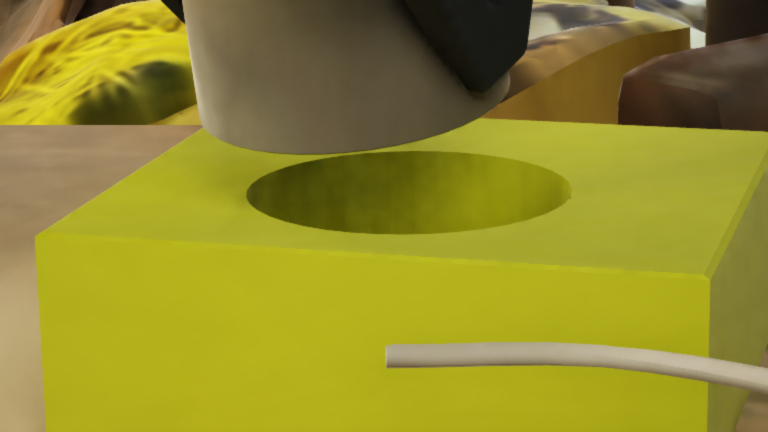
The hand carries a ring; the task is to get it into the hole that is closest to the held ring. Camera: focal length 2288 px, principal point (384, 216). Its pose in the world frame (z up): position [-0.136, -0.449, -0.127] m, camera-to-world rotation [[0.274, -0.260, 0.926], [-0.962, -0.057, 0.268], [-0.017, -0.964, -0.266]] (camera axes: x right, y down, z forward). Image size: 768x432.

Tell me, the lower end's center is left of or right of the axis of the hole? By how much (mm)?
9.4 mm left
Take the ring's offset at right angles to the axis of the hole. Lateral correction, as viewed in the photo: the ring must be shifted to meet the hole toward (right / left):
Right
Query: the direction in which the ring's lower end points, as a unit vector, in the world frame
[0.13, -0.06, -0.99]
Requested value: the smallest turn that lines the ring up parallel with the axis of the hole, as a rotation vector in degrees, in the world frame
[3, 8, 0]
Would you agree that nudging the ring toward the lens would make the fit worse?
No
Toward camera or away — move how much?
2.5 mm toward the camera.
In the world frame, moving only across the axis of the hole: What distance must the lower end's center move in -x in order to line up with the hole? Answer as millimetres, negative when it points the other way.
-0.2
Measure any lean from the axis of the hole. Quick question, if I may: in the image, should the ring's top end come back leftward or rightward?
It should come back 5° rightward.
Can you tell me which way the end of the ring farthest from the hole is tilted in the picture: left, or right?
Left
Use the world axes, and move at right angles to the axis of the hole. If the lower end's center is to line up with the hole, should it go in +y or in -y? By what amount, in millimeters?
9.7 mm -y
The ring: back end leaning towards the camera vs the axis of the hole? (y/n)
Yes
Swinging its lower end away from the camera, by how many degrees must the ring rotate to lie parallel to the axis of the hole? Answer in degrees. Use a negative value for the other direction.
-7
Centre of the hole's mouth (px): (408, 189)
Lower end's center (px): (354, 99)
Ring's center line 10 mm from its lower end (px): (348, 46)
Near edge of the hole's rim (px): (411, 234)
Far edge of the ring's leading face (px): (353, 51)
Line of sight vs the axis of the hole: 75°
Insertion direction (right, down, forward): [0.02, 0.96, 0.27]
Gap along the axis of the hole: 16.2 mm
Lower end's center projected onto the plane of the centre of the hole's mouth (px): (356, 187)
